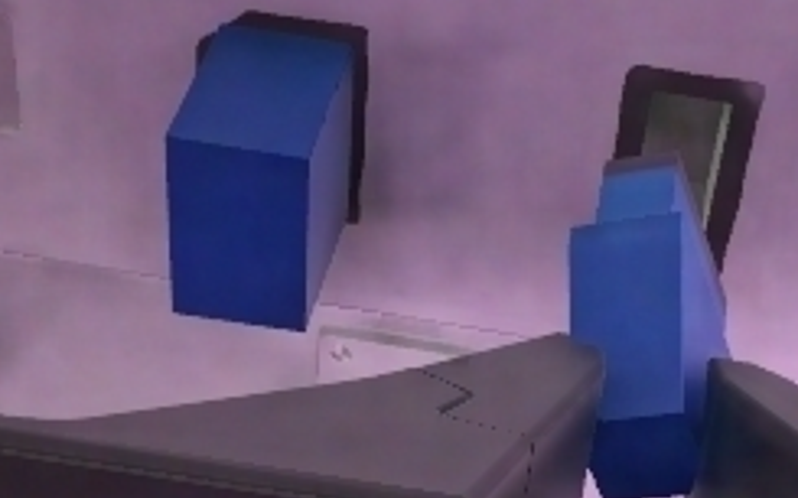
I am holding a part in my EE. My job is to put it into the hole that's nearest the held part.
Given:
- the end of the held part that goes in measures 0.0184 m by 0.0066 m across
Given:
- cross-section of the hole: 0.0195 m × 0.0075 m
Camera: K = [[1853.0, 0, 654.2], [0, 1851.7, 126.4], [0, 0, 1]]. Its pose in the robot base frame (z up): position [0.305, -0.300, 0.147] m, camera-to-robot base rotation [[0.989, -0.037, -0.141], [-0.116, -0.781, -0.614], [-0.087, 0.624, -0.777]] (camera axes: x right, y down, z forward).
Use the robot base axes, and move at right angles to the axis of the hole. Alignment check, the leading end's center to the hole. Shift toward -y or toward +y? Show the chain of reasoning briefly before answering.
Move to the right ≈ 0.2 mm, along [0.98, -0.20, 0.00]
Move away from the viewer ≈ 1.8 mm, along [-0.20, -0.98, 0.00]
y: 0.2 × -0.2 + 1.8 × -0.98 = -1.8 mm
Answer: -y
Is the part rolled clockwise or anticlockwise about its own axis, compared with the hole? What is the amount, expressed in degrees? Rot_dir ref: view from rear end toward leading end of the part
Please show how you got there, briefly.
Across its leading end, its midline runs from (631, 237) to (703, 227)
Matched to the hole, that would run from (630, 227) to (704, 238)
So it's rolled about 23° anticlockwise
Answer: 23° anticlockwise
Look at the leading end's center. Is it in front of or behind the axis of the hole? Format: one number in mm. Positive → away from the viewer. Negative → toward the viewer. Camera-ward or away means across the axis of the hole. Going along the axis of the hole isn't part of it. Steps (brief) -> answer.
Leading end at (667, 232), hole at (677, 177)
Gap along the axis ≈ 9.8 mm
Pushed straight in, it lands at (676, 162)
Its miss has a component of 14.6 px toward the viewer
Scale that way ≈ 8.21 px/mm
Offset = 14.6 / 8.21 = 1.8 mm
Answer: -1.8
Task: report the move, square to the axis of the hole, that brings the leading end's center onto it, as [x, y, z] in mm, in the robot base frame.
[-0.1, -1.8, 0.0]
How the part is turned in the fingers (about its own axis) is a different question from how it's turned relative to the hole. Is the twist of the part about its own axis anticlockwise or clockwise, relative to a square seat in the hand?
anticlockwise
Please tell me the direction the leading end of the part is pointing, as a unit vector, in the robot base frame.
[-0.01, 0.02, -1.00]
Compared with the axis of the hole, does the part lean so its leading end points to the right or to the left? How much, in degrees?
1° left
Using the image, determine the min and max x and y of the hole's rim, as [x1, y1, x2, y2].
[623, 89, 734, 258]
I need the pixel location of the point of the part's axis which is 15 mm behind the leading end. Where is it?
(654, 356)
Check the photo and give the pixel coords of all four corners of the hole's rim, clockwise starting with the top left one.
(651, 89), (734, 103), (700, 258), (623, 246)
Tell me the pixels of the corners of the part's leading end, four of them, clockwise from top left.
(604, 160), (678, 149), (727, 300), (657, 309)
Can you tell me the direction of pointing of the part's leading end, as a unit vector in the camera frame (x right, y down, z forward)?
[0.08, -0.64, 0.77]
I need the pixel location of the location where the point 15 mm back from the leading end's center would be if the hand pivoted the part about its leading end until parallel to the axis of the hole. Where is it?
(652, 354)
